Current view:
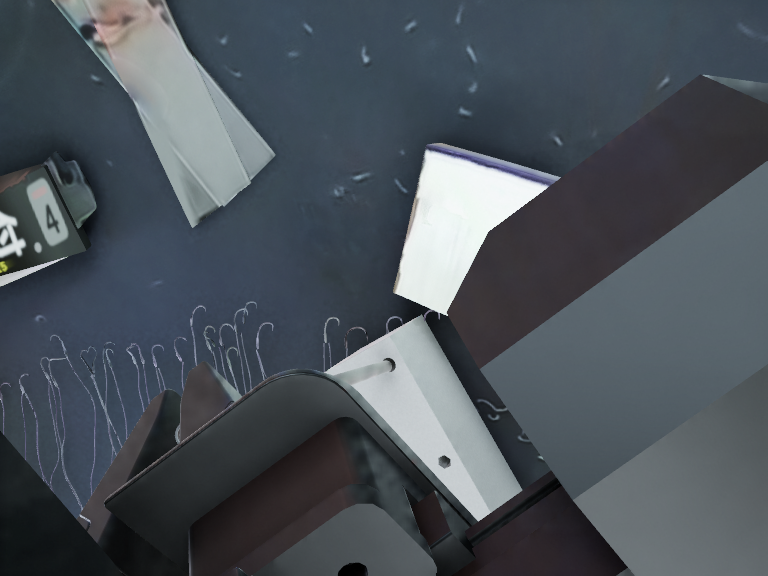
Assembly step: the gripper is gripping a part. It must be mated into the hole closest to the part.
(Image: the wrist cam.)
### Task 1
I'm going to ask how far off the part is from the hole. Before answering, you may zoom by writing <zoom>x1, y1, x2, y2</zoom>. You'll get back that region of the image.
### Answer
<zoom>340, 330, 440, 430</zoom>
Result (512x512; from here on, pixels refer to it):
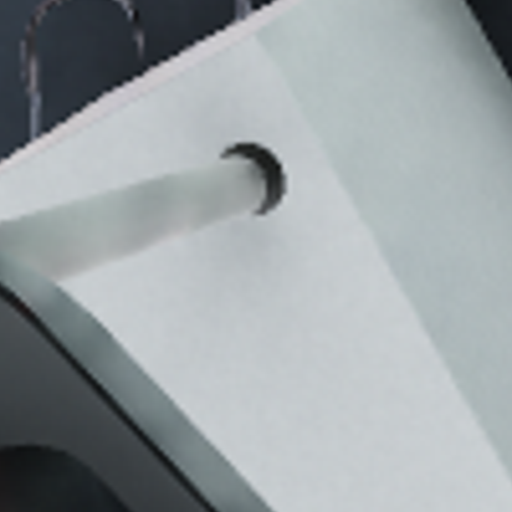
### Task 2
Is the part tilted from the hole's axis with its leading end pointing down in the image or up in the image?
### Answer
down
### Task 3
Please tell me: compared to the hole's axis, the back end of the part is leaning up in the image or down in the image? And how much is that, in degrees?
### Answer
up, 13°
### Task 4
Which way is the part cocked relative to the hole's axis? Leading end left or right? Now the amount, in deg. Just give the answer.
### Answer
left, 12°
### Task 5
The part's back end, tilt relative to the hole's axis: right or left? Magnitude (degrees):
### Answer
right, 12°
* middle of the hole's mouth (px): (250, 178)
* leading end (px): (237, 186)
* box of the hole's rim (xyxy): [214, 141, 285, 215]
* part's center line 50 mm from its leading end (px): (134, 222)
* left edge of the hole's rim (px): (214, 174)
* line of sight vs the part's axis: 9°
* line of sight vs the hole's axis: 26°
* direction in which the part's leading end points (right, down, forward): [0.15, 0.03, 0.99]
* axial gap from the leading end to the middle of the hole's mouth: 2.0 mm
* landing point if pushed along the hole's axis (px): (246, 180)
